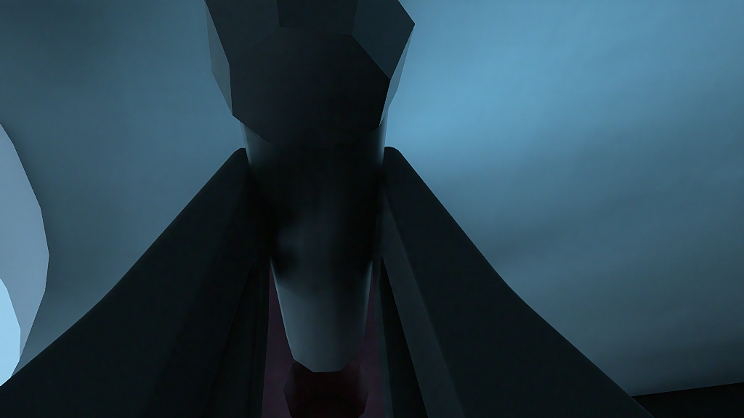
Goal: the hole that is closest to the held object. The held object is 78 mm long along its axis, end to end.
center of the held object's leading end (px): (326, 334)
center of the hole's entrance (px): (327, 388)
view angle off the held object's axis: 23°
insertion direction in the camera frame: [-0.07, 0.61, 0.79]
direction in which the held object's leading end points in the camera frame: [-0.06, 0.60, 0.80]
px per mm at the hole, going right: 4.2
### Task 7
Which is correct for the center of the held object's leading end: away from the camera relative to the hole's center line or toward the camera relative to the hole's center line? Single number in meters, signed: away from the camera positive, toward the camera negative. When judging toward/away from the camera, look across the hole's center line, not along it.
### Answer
0.0033
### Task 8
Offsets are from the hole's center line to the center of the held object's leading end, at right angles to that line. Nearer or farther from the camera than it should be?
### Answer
farther
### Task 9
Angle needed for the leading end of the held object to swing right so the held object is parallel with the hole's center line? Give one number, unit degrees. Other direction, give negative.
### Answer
-1
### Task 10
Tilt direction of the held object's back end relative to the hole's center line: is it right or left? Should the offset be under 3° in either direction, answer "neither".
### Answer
neither
